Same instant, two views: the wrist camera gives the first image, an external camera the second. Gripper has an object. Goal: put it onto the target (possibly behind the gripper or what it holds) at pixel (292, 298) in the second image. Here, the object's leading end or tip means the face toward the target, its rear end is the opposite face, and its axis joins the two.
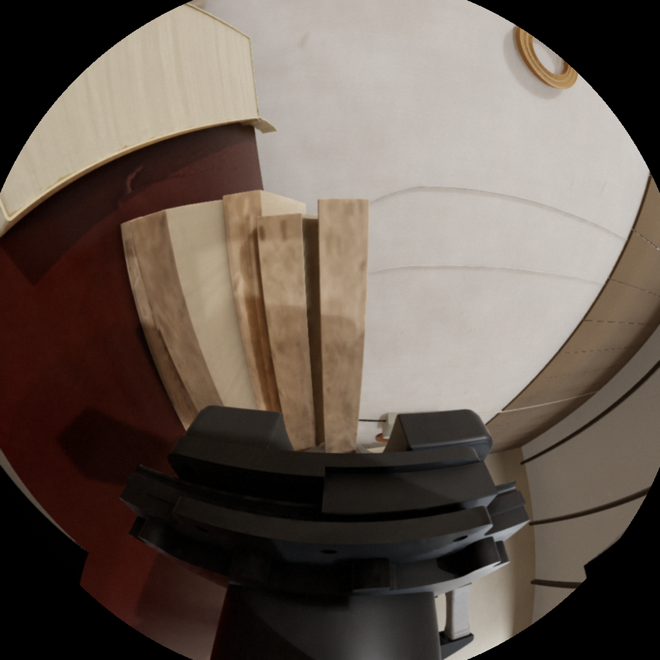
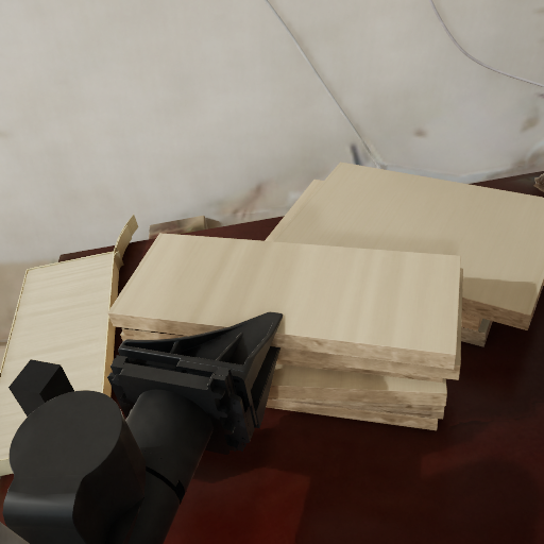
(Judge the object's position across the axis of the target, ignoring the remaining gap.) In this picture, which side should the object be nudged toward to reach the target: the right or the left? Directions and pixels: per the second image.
It should be nudged toward the right.

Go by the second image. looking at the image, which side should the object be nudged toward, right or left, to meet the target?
right

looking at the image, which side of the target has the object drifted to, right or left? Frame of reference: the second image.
left

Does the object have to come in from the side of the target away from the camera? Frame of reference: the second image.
No

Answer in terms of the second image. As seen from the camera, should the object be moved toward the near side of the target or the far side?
far
